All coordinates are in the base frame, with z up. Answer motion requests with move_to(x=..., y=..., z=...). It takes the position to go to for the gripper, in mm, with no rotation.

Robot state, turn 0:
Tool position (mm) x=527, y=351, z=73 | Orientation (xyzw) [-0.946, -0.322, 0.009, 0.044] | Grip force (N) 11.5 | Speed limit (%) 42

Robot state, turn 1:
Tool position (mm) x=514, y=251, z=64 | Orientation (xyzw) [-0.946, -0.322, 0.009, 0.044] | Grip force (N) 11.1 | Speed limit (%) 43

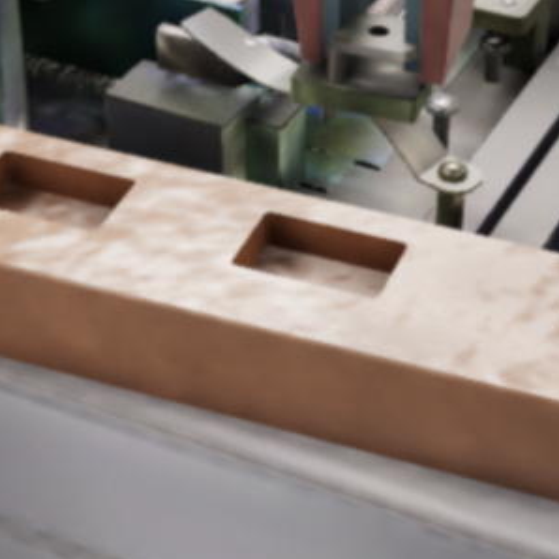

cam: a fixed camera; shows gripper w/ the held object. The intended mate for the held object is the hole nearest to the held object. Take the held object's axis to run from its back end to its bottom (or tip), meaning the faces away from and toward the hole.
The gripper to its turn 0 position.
move_to(x=527, y=351, z=73)

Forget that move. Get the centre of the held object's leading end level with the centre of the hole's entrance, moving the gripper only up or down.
move_to(x=514, y=251, z=33)
